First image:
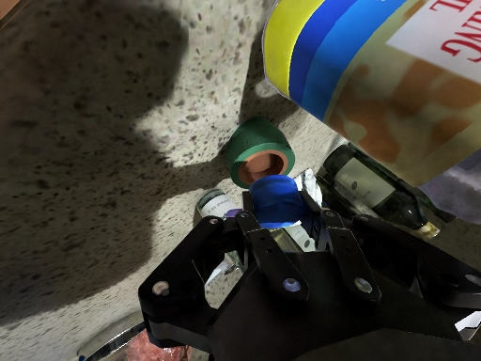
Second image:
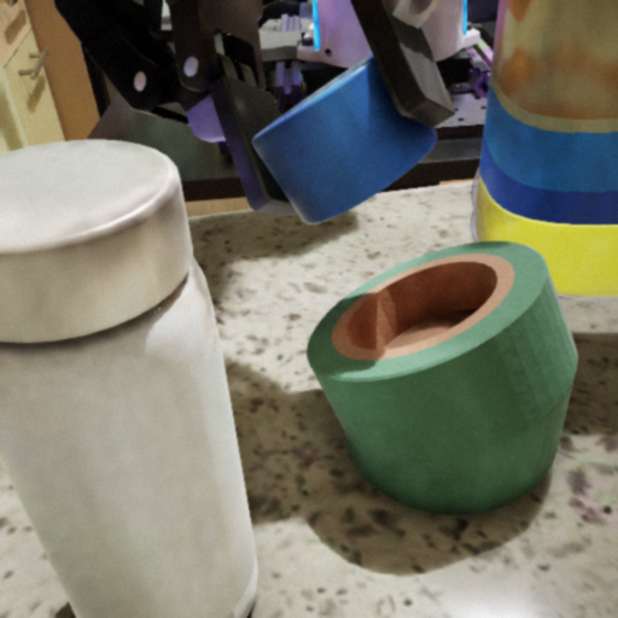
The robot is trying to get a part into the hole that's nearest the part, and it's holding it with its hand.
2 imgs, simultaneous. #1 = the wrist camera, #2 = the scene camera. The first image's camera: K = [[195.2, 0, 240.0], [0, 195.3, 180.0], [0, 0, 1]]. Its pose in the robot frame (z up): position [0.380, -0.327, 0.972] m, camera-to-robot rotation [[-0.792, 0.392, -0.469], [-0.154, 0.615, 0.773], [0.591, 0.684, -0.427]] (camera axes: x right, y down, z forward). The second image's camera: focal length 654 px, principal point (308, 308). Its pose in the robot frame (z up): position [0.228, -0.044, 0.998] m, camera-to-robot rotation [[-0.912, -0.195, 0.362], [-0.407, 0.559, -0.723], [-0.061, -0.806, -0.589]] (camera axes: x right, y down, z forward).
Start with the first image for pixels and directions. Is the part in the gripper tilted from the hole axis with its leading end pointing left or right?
right

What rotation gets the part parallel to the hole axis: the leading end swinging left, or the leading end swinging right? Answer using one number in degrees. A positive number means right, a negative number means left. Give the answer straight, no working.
-8

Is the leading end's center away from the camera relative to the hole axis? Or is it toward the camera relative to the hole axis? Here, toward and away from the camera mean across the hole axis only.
toward

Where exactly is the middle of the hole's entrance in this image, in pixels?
(263, 169)

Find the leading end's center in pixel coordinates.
(272, 189)

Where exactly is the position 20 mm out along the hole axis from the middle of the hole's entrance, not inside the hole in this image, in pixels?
(269, 184)

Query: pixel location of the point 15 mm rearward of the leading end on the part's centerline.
(275, 204)

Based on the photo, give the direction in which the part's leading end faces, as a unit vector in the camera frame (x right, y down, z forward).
[-0.06, -0.78, 0.62]

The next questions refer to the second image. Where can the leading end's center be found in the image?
(370, 181)

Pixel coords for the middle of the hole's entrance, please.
(418, 302)

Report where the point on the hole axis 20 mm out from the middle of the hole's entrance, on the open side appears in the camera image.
(390, 237)

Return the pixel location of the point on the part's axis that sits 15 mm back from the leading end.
(340, 132)

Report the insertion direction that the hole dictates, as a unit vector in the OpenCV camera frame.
[0.43, 0.83, 0.35]

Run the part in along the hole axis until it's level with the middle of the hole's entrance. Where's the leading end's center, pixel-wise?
(416, 286)

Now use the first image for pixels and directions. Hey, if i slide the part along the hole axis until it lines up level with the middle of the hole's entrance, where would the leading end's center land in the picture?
(261, 162)
